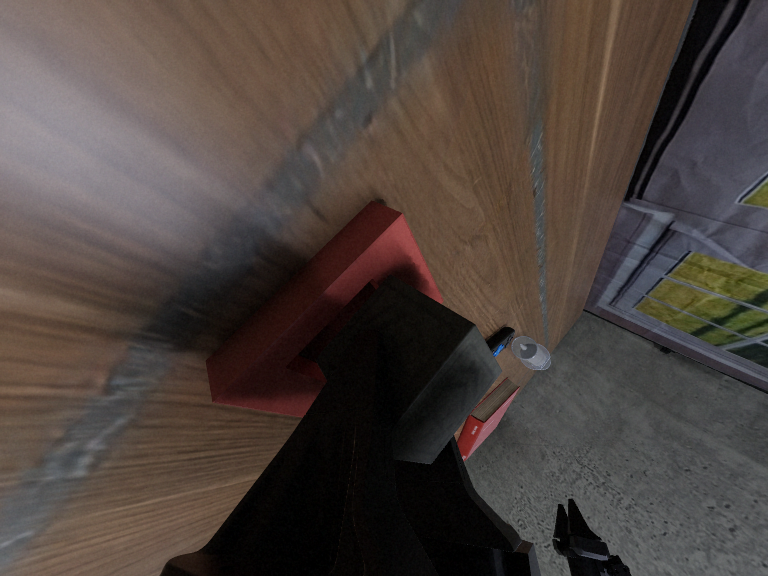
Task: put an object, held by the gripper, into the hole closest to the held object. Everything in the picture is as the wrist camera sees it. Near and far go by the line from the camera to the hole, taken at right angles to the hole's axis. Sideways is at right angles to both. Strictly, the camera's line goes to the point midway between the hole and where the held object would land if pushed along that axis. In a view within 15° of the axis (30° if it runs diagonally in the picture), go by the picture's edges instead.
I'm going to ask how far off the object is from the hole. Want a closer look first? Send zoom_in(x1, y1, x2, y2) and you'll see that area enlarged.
zoom_in(230, 180, 520, 470)
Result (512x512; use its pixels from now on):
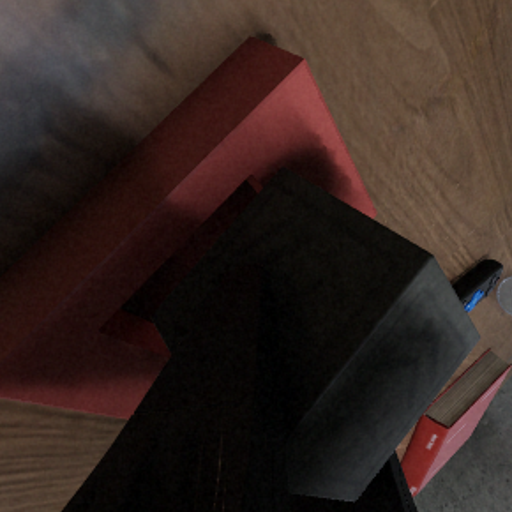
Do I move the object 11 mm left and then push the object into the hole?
Not yet. Tilt the object's back end 7.4° to the far side, pivoting on its leading end. Twist it 2.2° clockwise, as seen from its back end. Then make that move, and guide it straight in.
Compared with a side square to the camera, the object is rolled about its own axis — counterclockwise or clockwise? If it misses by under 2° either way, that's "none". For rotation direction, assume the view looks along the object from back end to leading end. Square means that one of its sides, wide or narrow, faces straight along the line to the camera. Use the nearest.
Counterclockwise
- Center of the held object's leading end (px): [265, 276]
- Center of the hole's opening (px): [226, 285]
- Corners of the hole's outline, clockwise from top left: [251, 173], [316, 253], [206, 371], [96, 331]
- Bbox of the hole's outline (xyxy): [96, 173, 316, 371]
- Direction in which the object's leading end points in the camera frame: [-0.56, -0.38, 0.74]
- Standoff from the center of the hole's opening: 9 mm
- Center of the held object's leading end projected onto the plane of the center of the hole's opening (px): [249, 259]
